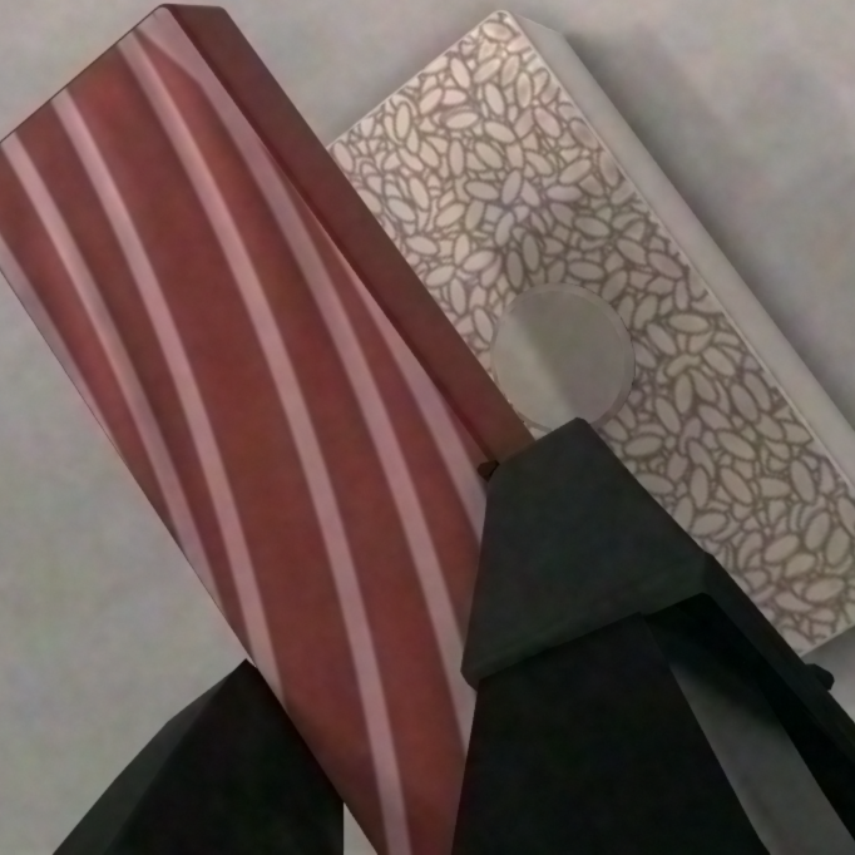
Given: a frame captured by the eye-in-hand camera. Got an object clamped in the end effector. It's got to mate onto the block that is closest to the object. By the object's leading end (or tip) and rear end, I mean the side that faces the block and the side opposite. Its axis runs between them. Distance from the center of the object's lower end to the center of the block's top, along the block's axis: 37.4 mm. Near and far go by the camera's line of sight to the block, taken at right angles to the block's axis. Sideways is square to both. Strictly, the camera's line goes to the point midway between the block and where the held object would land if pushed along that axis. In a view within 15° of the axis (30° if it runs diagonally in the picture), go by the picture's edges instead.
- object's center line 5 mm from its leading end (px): [358, 494]
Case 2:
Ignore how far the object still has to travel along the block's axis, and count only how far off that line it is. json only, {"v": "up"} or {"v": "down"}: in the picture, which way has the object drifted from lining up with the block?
{"v": "down"}
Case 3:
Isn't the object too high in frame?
No
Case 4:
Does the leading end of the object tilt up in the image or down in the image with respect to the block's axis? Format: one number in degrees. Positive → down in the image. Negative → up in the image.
-9
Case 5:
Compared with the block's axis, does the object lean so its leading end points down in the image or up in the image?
up
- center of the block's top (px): [557, 359]
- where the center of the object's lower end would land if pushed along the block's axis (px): [531, 400]
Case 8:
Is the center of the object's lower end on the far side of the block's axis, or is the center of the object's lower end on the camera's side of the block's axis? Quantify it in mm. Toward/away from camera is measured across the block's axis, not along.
4.6 mm to the far side
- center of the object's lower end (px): [380, 472]
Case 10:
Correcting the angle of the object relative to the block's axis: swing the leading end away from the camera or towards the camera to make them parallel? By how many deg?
3° towards
